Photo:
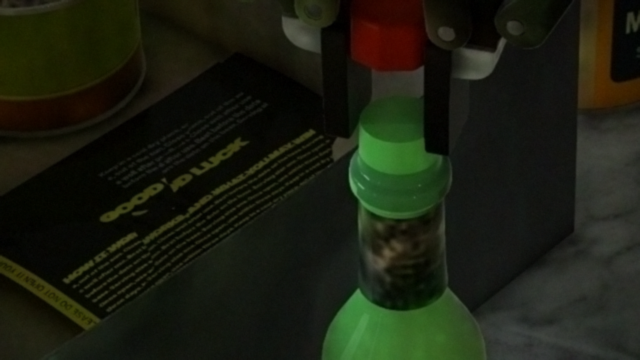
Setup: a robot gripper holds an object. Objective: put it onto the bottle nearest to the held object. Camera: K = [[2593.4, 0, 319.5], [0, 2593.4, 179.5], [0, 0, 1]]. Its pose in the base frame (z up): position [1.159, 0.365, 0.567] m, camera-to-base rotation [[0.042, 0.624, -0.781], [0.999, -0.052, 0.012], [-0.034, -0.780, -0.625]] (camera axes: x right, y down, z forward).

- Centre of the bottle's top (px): (399, 118)
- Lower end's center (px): (393, 49)
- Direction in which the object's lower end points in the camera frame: [0.00, 0.83, 0.55]
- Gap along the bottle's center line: 21.5 mm
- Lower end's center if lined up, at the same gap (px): (397, 54)
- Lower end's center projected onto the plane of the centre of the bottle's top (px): (394, 112)
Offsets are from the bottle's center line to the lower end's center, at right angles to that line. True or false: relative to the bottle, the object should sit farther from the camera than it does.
False
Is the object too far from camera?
Yes
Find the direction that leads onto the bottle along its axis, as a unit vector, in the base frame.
[0.00, 0.00, -1.00]
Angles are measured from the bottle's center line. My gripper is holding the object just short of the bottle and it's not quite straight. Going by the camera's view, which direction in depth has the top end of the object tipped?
Away from the camera
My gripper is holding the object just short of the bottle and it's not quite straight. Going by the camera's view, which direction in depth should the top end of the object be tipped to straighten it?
Toward the camera
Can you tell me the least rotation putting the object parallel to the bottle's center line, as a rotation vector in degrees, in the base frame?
[2, 5, 0]
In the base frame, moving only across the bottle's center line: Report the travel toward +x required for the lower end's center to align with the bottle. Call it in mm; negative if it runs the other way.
2.7
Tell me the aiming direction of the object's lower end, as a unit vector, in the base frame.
[0.09, -0.03, -1.00]
